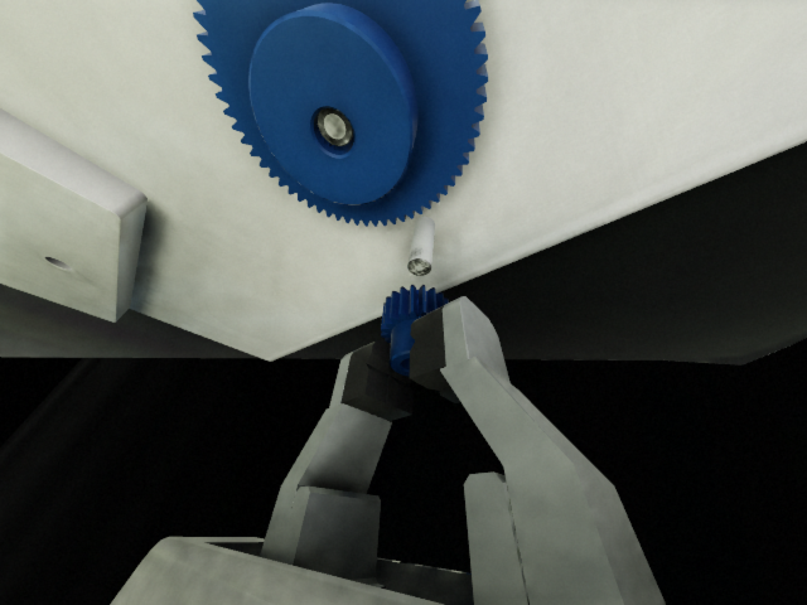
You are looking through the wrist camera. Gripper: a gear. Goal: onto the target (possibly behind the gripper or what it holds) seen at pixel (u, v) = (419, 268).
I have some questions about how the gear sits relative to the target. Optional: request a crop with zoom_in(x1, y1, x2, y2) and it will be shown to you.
zoom_in(340, 220, 470, 350)
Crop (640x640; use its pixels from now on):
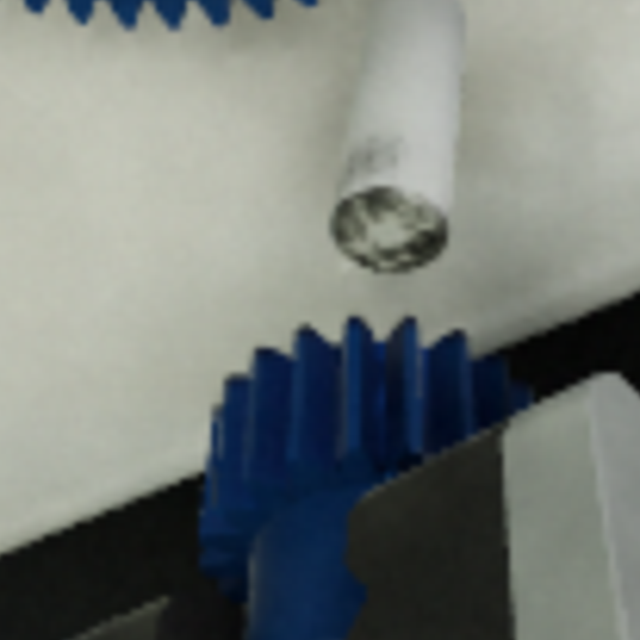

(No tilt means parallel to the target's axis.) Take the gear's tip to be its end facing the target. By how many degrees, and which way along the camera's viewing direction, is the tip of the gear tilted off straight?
6° away from the camera

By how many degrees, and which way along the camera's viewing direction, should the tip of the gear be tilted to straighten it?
6° toward the camera

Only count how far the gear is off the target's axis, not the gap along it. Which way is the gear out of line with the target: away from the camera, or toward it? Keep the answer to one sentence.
It is out of line away from the camera.

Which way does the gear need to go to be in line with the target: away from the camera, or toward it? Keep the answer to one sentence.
It needs to go toward the camera.

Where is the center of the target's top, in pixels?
[387, 236]

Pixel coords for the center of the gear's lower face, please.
[374, 430]

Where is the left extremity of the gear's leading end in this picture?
[212, 421]

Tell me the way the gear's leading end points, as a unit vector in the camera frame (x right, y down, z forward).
[0.03, -0.75, 0.66]

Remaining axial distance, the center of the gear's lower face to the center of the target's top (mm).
8.9 mm

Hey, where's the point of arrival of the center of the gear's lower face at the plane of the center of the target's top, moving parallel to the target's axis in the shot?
[387, 327]

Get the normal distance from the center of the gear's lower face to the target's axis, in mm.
9.4
